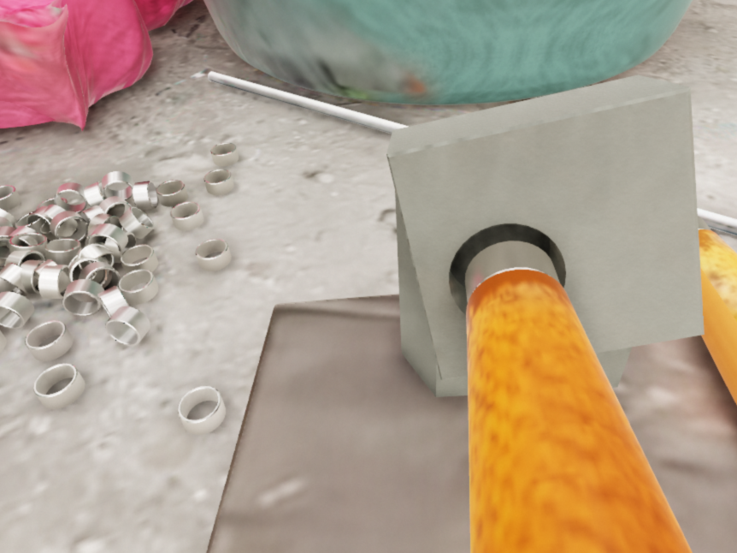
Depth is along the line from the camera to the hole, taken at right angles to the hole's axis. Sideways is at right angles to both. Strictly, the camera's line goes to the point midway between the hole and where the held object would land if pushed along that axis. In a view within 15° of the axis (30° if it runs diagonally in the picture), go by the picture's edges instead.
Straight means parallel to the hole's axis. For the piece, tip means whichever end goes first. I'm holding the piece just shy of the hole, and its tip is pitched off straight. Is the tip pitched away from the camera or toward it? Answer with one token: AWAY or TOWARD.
TOWARD

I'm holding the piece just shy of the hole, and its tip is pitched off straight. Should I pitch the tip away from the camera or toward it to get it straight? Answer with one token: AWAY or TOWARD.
AWAY

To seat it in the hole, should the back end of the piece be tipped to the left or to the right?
right

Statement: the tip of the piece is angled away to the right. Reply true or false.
true

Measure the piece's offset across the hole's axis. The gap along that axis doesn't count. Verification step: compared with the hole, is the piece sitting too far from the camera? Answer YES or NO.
NO
